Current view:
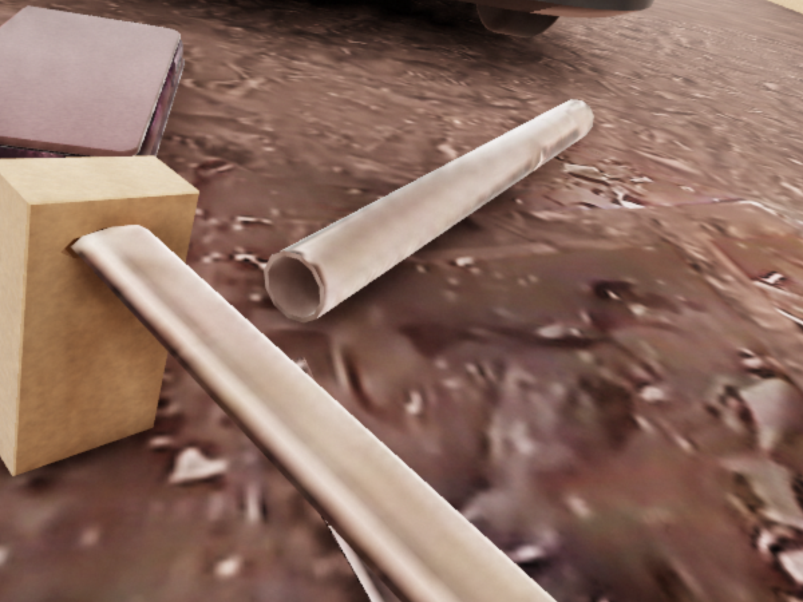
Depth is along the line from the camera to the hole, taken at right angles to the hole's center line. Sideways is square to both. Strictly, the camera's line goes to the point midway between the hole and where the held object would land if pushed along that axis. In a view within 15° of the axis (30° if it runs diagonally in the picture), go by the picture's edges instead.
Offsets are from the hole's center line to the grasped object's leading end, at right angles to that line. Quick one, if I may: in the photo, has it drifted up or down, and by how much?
Up, 1 mm
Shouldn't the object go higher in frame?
No
